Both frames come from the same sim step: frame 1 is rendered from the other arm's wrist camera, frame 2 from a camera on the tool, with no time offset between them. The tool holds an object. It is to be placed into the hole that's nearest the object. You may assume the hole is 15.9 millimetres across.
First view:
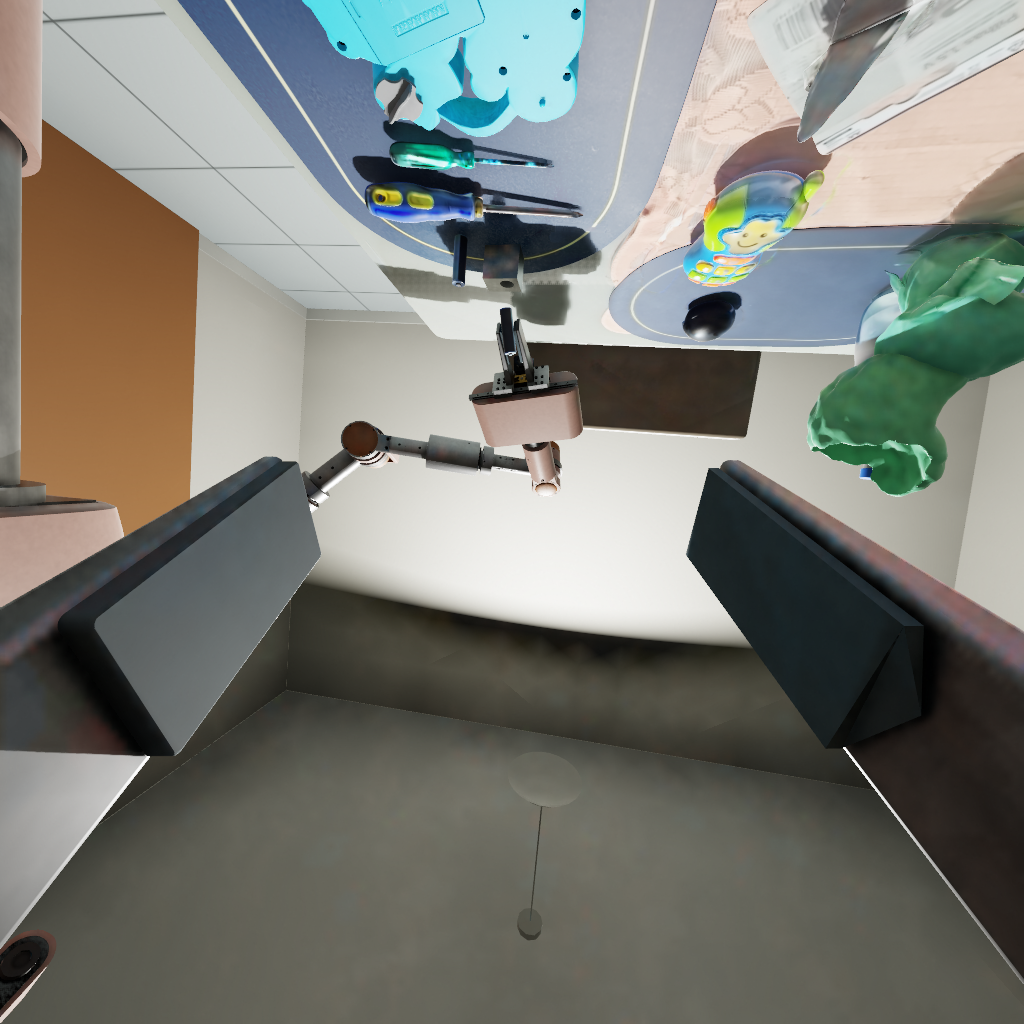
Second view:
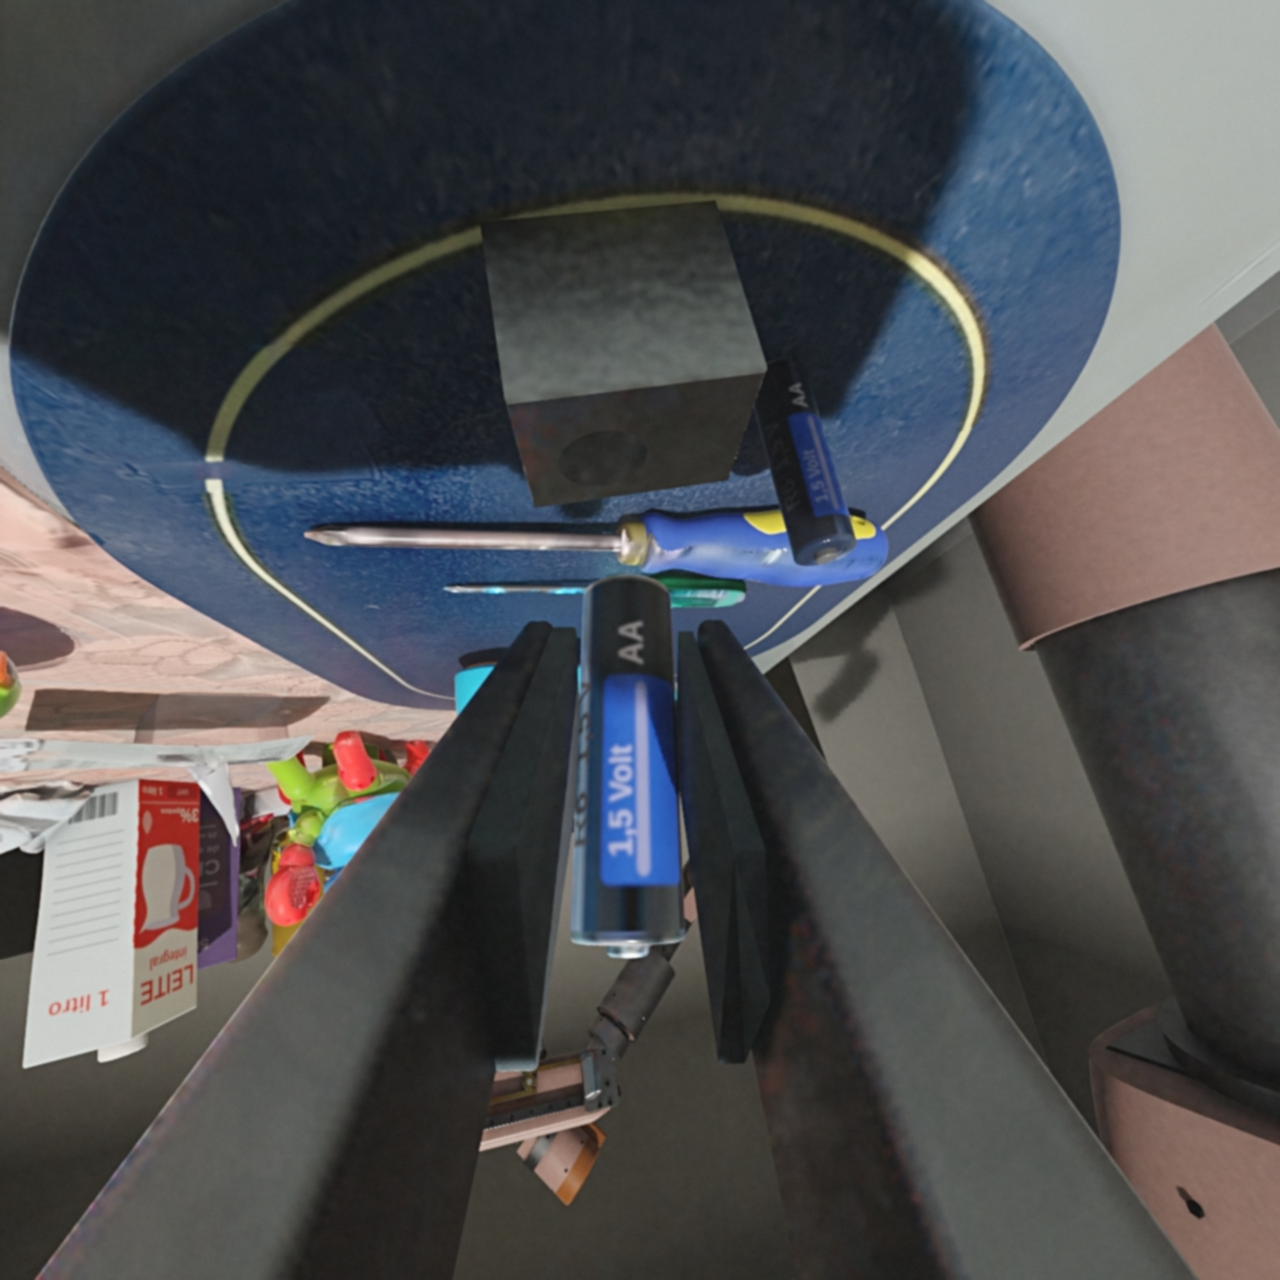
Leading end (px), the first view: (505, 308)
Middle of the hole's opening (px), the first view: (507, 284)
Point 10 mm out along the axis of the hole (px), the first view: (506, 293)
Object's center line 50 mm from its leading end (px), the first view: (510, 354)
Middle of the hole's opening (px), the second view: (603, 460)
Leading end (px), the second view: (627, 595)
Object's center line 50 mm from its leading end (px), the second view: (628, 951)
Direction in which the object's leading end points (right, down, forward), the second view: [-0.01, -0.90, 0.43]
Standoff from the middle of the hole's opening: 2.65 cm
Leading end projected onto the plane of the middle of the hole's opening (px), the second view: (600, 455)
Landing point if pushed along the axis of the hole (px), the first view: (507, 285)

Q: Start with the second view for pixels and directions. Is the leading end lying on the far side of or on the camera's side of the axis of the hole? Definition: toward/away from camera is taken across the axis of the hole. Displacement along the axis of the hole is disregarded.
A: Camera's side

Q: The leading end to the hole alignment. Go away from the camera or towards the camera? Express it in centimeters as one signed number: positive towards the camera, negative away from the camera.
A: -0.15

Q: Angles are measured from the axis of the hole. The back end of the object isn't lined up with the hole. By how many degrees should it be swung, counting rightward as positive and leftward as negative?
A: +9°

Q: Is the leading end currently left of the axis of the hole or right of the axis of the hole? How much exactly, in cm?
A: Left, 0.04 cm

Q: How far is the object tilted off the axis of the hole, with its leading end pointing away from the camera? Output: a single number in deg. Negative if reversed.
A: 10

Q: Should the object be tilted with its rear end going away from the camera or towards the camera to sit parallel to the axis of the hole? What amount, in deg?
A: Away, 10°
